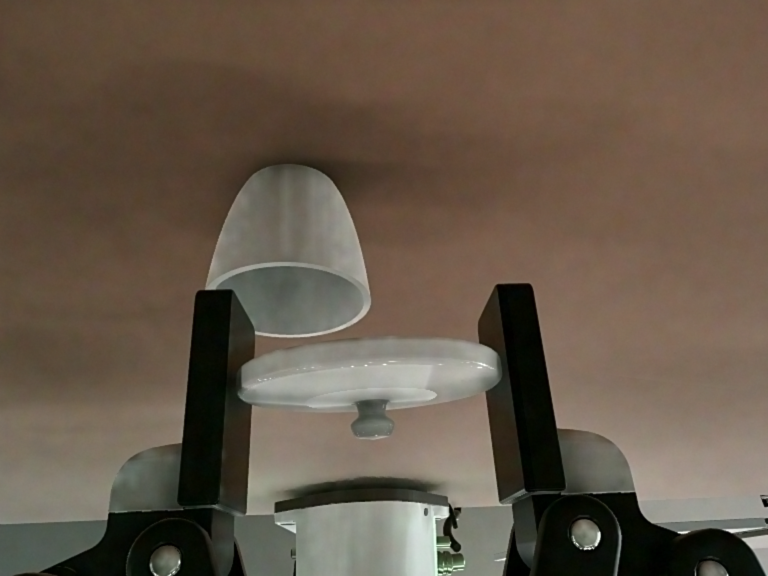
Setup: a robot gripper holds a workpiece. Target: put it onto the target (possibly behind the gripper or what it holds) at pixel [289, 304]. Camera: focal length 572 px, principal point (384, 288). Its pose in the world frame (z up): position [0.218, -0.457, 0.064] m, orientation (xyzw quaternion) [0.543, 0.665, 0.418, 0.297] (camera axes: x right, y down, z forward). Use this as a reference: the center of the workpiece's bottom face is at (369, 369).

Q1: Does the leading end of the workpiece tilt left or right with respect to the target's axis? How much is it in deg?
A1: Left, 1°
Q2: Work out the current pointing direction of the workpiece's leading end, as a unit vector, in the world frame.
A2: [-0.14, -0.04, -0.99]
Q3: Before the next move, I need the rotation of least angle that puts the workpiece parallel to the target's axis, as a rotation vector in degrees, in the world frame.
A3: [2, -8, 0]
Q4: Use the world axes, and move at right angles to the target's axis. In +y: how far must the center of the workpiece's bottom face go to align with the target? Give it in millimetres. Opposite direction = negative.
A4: -14
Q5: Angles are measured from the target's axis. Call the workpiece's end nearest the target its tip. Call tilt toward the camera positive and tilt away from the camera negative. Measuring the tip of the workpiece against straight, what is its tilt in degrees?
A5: +8°
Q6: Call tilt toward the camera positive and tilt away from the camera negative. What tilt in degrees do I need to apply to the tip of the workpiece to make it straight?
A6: -8°
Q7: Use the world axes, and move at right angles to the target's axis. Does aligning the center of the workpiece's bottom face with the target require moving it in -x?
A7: No
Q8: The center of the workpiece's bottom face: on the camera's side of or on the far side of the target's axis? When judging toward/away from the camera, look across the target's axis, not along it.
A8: Camera's side
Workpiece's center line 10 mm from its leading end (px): (372, 420)
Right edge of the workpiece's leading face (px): (494, 363)
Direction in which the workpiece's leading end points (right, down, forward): [-0.07, -0.94, 0.34]
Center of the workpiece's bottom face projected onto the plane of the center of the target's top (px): (363, 246)
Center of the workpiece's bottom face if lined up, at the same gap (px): (286, 412)
